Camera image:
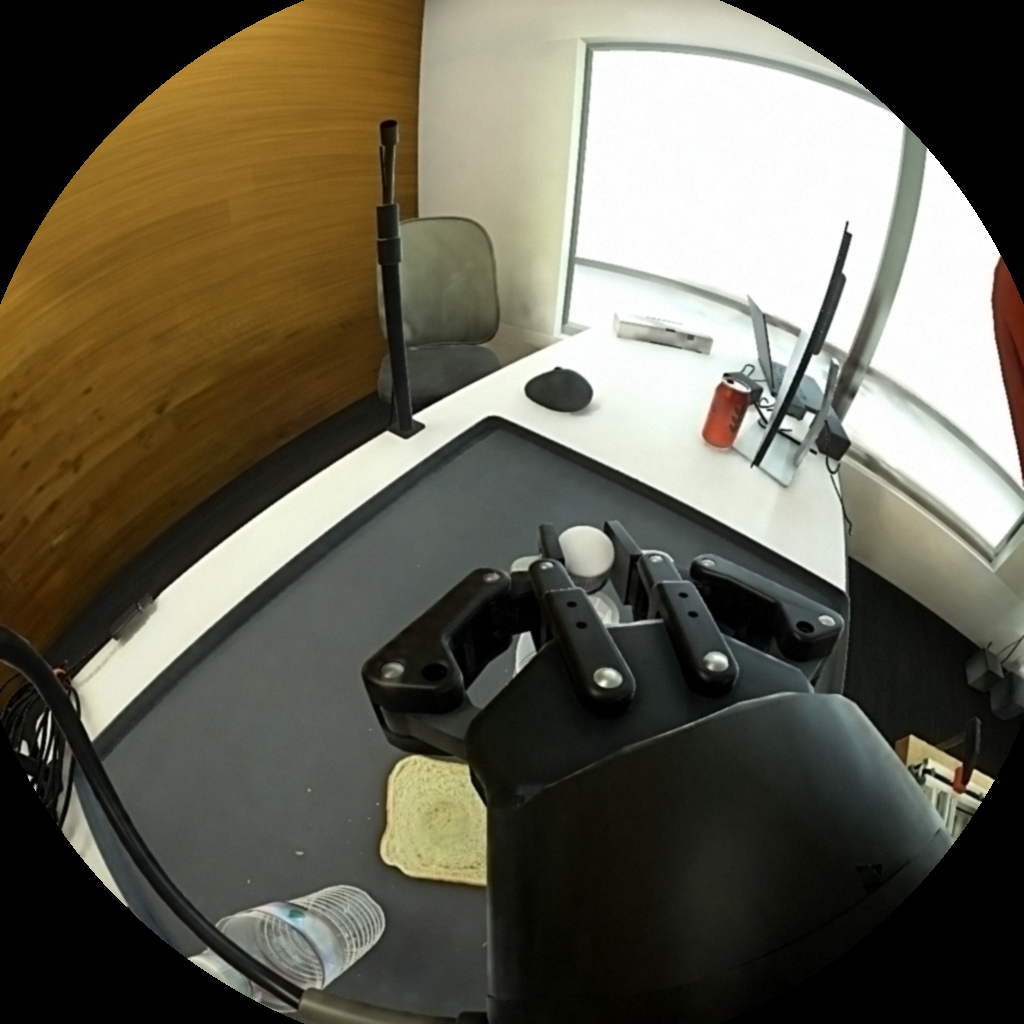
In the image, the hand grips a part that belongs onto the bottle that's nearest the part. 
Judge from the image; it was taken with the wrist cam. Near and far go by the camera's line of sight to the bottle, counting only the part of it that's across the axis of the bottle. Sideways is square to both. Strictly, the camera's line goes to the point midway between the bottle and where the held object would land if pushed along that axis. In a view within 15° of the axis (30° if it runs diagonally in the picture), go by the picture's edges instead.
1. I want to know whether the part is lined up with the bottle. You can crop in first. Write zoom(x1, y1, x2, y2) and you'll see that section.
zoom(510, 520, 650, 660)
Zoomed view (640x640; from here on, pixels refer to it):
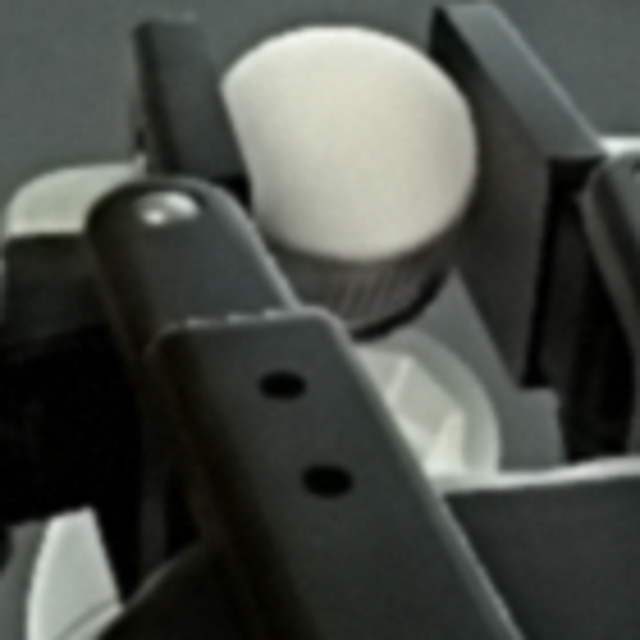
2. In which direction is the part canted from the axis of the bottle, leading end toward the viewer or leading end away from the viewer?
away
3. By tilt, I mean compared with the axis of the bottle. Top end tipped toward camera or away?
toward
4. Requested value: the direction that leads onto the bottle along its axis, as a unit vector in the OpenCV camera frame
[-0.04, 0.70, 0.71]
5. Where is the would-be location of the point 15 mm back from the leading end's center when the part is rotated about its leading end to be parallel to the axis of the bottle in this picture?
[349, 128]
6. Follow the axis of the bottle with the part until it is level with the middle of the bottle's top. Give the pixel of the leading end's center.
[296, 299]
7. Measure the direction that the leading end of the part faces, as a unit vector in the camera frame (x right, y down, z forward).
[0.01, 0.60, 0.80]
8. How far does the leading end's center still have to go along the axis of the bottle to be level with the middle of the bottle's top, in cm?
1.35 cm
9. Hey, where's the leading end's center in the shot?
[319, 223]
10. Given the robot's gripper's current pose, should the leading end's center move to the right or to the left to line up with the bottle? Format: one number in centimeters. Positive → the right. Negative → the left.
+1.15
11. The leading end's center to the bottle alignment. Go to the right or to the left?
right
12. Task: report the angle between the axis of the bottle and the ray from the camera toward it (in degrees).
32°
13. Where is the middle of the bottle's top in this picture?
[366, 433]
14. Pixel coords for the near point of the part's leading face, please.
[274, 341]
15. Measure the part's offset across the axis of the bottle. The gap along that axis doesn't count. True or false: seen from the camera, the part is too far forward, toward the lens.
False
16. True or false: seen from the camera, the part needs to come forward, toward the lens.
True
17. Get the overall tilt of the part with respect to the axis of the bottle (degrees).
8°
